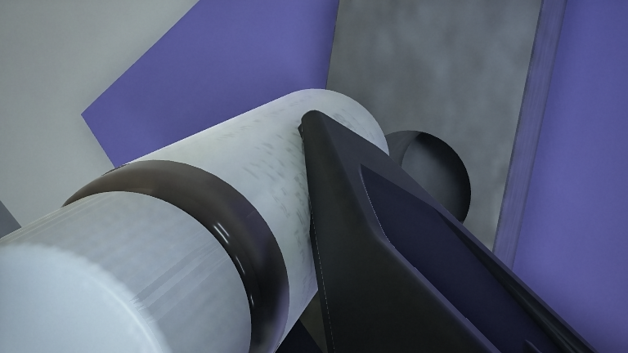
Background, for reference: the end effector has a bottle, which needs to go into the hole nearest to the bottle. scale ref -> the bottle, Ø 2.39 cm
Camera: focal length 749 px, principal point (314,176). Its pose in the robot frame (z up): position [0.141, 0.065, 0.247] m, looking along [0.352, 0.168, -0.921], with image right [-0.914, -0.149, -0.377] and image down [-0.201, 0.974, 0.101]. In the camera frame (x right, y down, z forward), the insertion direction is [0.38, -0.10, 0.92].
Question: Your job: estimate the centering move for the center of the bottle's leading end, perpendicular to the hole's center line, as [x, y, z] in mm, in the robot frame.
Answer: [-7.9, 8.0, 0.0]
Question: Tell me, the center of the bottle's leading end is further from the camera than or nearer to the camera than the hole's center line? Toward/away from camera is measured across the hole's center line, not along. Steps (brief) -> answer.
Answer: Leading end at (321,158), hole at (409,191)
Gap along the axis ≈ 32.4 mm
Pushed straight in, it lands at (379,145)
Its miss has a component of 14.2 px further from the camera
Scale that way ≈ 4.68 px/mm
Offset = 14.2 / 4.68 = 3.0 mm
=> Further
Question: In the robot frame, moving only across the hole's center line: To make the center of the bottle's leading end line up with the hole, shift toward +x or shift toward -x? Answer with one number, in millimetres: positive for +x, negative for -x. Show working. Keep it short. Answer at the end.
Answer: Move toward the bottom of the picture ≈ 10.9 mm, along [-0.48, 0.88, 0.00]
Move further from the camera ≈ -3.0 mm, along [0.88, 0.48, 0.00]
x: 10.9 × -0.48 + -3.0 × 0.88 = -7.9 mm
=> -7.9
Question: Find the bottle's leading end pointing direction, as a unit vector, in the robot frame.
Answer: [0.14, -0.10, -0.99]
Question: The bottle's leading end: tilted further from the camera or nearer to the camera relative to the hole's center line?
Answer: Further
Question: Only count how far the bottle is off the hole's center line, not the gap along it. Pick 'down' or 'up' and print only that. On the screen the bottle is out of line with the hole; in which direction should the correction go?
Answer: down
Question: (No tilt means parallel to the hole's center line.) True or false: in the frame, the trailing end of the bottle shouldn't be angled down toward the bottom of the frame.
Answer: True
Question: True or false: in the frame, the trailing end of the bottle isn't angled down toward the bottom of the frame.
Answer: False
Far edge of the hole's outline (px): (354,208)
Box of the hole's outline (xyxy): [351, 130, 470, 251]
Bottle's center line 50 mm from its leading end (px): (200,256)
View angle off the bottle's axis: 19 degrees
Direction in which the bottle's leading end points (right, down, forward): [0.26, -0.23, 0.94]
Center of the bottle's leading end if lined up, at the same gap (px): (358,215)
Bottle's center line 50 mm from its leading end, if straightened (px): (147,195)
